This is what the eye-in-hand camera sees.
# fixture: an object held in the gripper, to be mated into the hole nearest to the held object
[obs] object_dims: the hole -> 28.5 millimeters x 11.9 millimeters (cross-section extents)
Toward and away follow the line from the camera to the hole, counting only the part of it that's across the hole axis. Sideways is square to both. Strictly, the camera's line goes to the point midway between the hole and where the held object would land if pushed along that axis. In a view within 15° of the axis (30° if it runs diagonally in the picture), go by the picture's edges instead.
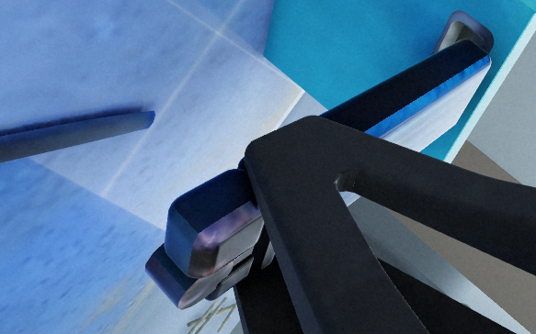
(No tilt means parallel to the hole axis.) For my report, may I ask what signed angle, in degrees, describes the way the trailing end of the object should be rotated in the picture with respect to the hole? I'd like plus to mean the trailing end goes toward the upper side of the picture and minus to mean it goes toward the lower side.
-4°
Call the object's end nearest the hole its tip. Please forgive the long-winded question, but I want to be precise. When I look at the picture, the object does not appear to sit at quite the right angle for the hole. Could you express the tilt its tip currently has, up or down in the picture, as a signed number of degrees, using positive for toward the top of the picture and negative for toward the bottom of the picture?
-4°
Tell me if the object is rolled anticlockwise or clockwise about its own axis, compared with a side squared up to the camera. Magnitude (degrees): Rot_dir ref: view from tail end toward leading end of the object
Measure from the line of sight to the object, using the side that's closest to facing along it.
Anticlockwise, 22°
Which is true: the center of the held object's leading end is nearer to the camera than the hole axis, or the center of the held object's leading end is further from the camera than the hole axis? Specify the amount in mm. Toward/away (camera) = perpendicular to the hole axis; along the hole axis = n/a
Nearer, 1.7 mm
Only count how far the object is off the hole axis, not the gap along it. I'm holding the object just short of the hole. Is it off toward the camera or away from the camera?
It's off toward the camera.
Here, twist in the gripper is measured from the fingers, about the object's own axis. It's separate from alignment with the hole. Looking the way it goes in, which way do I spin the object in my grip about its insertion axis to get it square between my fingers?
Counterclockwise
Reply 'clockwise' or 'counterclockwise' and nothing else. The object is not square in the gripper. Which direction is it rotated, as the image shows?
clockwise
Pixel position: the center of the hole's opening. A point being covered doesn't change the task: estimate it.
(452, 67)
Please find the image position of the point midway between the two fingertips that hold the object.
(265, 184)
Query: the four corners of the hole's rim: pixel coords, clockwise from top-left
(454, 16), (489, 42), (449, 112), (419, 88)
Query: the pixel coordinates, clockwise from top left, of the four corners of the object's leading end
(467, 33), (497, 57), (456, 124), (430, 102)
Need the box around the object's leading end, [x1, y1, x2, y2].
[430, 33, 497, 124]
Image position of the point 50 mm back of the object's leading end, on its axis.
(333, 164)
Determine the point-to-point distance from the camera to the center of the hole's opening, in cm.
14.9 cm
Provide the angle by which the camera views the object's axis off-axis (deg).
39°
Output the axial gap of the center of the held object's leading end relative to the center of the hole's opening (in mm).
2.6 mm
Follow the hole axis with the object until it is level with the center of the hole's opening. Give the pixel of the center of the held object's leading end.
(466, 77)
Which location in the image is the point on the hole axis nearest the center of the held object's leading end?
(447, 70)
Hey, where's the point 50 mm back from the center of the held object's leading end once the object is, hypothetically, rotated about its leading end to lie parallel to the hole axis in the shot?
(341, 180)
